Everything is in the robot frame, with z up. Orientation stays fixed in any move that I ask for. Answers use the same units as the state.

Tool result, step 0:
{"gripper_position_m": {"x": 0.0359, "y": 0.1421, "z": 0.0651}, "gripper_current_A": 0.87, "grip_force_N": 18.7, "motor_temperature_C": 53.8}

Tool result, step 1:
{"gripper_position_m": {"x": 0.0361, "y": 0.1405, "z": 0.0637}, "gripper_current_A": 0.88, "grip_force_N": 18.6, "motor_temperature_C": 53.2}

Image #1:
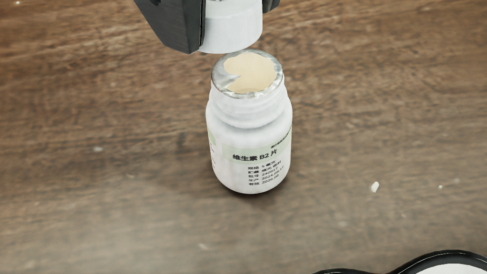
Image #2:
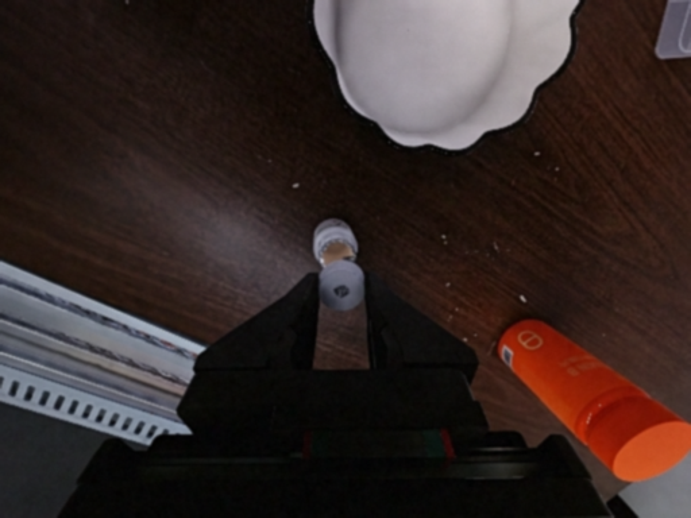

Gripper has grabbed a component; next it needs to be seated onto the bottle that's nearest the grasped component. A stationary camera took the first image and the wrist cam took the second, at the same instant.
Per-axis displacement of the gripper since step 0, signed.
{"x": 0.0002, "y": -0.0016, "z": -0.0014}
